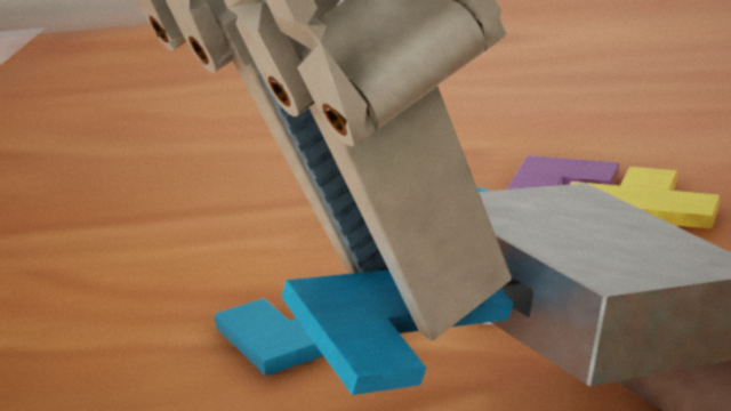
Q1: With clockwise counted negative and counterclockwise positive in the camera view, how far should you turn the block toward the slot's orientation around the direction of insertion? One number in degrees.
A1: +14°

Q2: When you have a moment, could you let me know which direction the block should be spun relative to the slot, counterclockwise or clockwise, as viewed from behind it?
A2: Counterclockwise

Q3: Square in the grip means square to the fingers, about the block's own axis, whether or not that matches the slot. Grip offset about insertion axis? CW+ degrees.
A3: +16°
